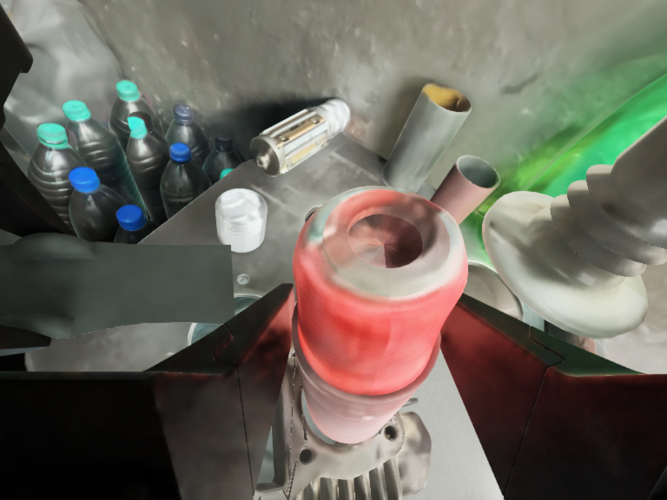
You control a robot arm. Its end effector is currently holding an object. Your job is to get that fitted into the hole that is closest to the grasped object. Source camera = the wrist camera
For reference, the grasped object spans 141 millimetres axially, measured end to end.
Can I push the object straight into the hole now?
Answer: No. Tilt the object's rear end 9° down in the image and 10° away from the camera, pivoting on its leading end. Then slide it straight in.
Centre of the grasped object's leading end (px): (348, 395)
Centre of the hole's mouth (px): (342, 399)
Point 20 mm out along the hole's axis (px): (352, 393)
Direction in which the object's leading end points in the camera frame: [-0.02, 0.60, 0.80]
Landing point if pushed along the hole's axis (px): (342, 399)
